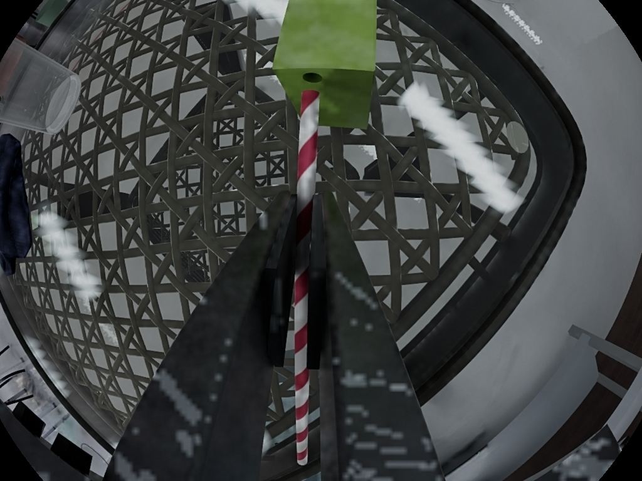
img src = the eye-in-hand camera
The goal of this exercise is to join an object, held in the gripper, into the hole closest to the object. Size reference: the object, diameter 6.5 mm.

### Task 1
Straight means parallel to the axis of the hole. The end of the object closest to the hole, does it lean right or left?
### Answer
It leans left.
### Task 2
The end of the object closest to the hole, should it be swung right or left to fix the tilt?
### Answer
It should be swung right.
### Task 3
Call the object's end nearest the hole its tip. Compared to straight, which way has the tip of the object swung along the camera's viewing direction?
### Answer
Toward the camera
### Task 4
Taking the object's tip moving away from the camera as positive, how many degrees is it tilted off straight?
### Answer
-5.4°
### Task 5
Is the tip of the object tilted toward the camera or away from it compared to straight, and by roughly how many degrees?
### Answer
Toward the camera, 5.4°
